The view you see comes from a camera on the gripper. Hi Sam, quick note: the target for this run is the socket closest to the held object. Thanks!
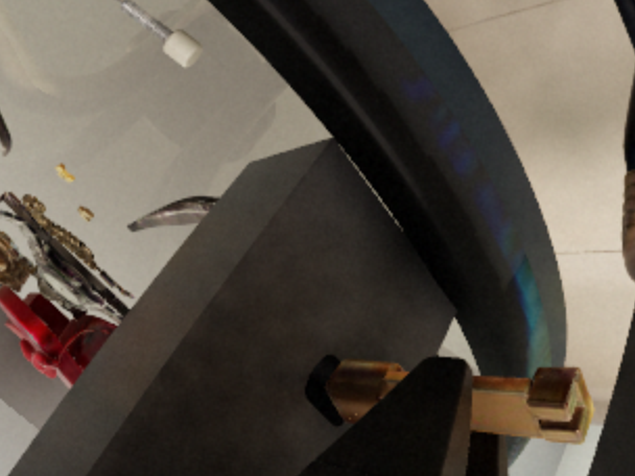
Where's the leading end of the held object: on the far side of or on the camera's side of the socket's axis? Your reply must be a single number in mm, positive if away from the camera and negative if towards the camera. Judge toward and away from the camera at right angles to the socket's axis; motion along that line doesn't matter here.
-0.1

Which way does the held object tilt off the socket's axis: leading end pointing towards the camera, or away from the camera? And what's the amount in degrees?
5 deg towards

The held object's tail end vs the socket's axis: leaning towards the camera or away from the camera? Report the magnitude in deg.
5 deg away

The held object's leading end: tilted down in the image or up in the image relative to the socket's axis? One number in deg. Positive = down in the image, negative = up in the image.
1

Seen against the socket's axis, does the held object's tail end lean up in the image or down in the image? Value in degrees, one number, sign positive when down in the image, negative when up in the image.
-1
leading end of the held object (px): (341, 390)
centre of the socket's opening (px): (333, 389)
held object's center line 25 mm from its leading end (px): (422, 400)
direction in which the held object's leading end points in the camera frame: [-0.75, 0.09, 0.66]
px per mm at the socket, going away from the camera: 2.8
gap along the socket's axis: 3.4 mm
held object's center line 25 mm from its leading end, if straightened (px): (417, 400)
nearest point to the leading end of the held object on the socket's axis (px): (342, 391)
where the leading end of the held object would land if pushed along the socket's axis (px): (333, 389)
